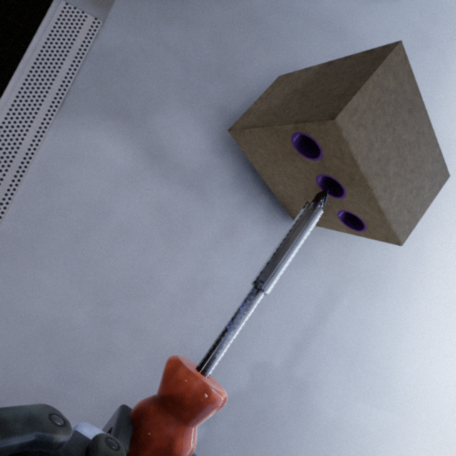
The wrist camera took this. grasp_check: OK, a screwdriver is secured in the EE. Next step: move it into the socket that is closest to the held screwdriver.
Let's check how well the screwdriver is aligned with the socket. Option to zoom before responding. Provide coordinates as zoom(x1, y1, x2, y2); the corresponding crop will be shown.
zoom(270, 150, 370, 250)
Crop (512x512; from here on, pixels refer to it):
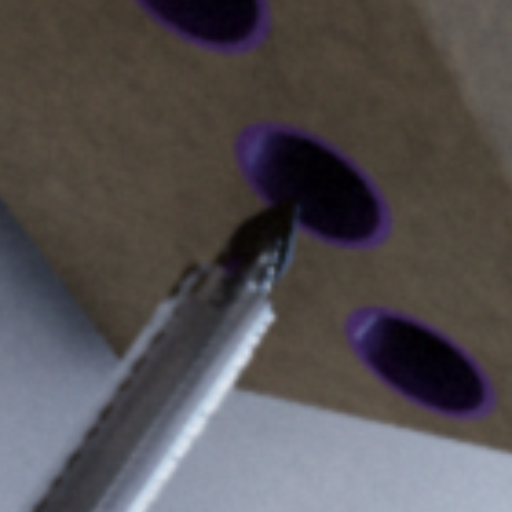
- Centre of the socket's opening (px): (311, 187)
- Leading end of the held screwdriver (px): (294, 201)
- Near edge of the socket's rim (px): (336, 155)
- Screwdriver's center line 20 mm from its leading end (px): (180, 367)
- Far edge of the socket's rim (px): (288, 215)
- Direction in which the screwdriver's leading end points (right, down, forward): [0.58, -0.79, 0.21]
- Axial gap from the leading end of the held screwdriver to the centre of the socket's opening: 5.3 mm
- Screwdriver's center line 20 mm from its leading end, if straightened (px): (170, 356)
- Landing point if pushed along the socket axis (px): (325, 161)
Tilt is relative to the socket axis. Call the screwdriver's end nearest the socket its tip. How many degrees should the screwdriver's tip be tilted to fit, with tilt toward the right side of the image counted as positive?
4°
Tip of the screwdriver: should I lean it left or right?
Right.
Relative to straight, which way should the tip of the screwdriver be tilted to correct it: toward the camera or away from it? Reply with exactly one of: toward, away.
away
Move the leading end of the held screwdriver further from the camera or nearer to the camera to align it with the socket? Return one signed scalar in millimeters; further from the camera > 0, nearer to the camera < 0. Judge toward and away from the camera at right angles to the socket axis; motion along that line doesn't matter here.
5.5
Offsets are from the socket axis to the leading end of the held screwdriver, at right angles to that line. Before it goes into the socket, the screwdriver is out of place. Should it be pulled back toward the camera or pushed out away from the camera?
Pushed out
